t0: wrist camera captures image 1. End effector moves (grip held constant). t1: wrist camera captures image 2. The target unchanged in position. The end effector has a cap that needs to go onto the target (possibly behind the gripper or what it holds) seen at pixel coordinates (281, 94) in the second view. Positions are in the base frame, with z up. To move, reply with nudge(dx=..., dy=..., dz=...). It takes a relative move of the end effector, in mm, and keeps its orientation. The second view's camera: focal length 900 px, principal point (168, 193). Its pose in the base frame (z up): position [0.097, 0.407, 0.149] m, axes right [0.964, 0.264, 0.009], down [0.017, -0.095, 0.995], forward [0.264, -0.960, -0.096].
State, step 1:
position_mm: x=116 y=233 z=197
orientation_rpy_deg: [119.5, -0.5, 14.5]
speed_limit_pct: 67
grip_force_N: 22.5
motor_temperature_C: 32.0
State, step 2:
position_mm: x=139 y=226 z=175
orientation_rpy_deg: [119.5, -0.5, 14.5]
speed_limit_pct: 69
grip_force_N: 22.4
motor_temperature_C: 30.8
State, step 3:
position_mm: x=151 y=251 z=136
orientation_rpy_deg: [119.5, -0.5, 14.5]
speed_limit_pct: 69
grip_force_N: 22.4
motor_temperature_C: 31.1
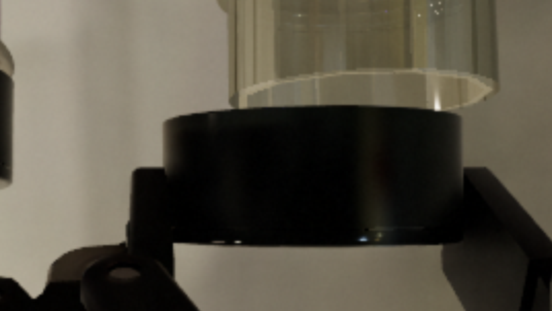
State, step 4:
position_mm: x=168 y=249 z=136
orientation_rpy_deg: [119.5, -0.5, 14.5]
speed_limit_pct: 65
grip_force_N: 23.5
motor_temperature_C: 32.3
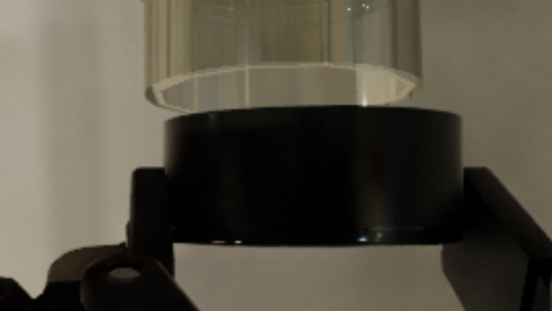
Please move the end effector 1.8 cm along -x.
nudge(dx=-18, dy=0, dz=0)

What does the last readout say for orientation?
[119.5, -0.5, 14.5]
